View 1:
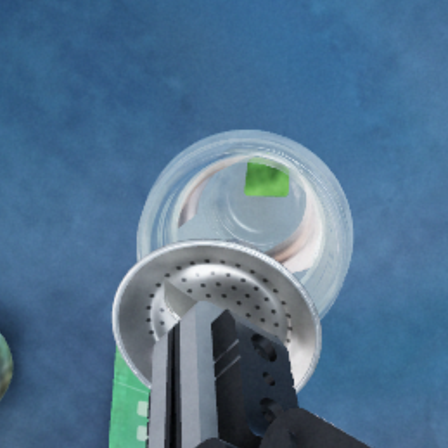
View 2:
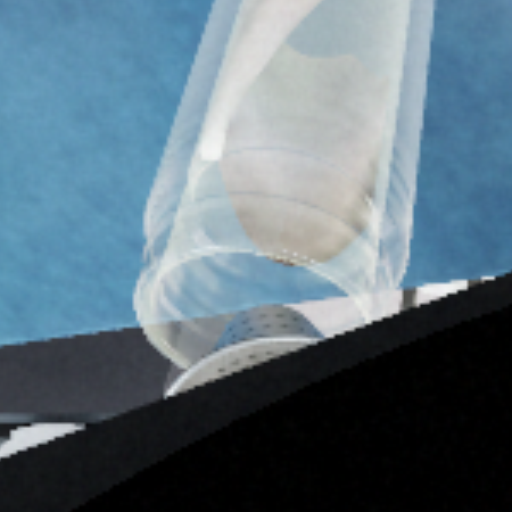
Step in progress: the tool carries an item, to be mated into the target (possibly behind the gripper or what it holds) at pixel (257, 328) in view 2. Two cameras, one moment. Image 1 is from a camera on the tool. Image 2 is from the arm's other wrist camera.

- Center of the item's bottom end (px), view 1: (234, 274)
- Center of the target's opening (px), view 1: (241, 250)
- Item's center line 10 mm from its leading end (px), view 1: (227, 295)
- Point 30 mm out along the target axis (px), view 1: (234, 270)
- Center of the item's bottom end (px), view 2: (268, 341)
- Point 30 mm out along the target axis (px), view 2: (231, 446)
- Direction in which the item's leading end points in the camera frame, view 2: [-0.12, -0.58, 0.81]
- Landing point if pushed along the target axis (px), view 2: (273, 319)
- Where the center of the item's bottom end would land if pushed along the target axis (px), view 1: (235, 270)
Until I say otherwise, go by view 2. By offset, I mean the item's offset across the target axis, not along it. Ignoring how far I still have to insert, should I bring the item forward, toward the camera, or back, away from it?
I should bring it back.
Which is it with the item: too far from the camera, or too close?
Too close to the camera, 4.6 mm.
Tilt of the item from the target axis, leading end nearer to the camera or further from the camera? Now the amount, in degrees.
17° further
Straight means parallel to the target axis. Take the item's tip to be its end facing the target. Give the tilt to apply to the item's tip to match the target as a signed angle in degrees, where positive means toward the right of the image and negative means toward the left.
+11°
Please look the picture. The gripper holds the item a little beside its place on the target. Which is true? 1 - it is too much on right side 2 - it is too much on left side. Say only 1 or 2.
1
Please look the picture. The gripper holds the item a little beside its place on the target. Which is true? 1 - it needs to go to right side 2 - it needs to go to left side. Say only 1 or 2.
2
